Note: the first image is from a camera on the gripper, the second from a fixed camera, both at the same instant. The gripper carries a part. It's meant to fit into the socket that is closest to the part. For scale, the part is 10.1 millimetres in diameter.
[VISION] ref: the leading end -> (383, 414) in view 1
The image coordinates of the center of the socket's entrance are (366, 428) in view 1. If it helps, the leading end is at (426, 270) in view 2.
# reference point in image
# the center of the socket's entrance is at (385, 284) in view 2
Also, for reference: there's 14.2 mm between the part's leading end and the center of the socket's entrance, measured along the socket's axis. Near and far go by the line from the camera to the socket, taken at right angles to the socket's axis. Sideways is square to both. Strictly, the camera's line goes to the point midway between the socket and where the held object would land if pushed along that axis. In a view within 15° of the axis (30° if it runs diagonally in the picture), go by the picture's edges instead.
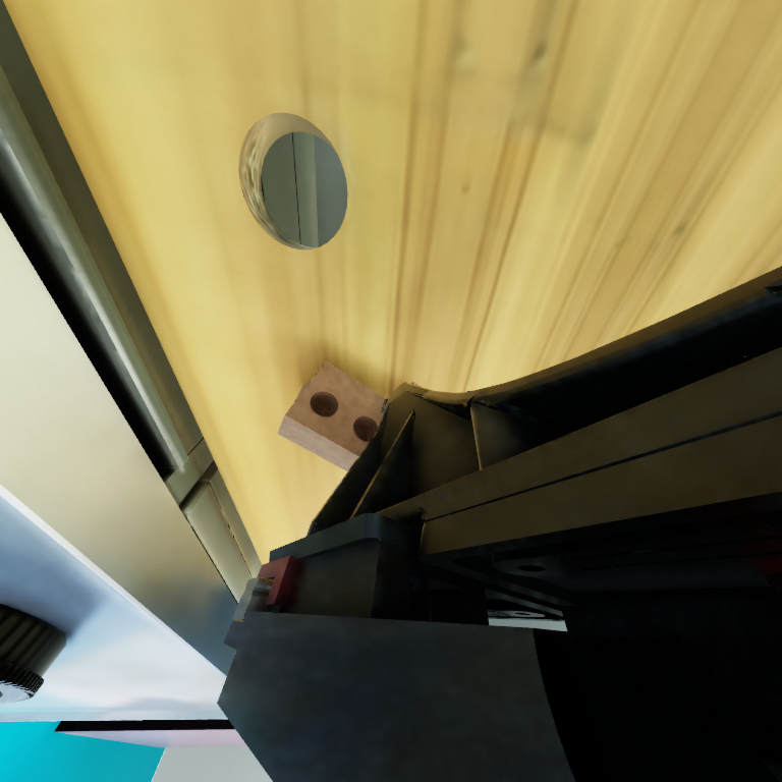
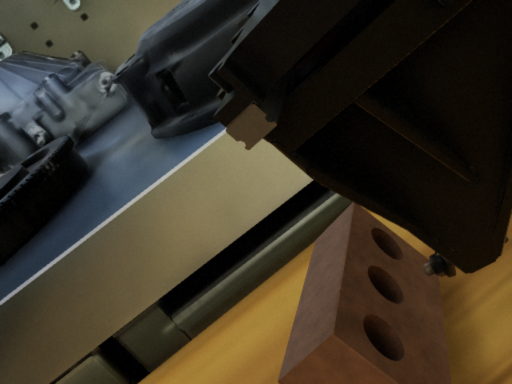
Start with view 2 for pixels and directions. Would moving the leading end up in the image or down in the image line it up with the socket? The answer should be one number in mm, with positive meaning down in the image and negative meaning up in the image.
-5.1

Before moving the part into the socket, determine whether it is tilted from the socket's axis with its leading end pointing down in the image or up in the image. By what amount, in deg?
Up, 15°

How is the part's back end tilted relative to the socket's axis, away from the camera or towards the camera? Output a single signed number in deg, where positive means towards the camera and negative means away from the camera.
-1
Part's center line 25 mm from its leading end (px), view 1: (412, 386)
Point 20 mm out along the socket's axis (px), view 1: (381, 414)
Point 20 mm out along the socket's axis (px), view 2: (427, 247)
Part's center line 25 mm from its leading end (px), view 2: (499, 238)
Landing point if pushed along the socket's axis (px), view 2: (396, 296)
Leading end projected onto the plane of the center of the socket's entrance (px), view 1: (372, 424)

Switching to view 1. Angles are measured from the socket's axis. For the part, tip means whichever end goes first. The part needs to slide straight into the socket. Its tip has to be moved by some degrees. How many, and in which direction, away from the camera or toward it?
15 degrees, away from the camera.
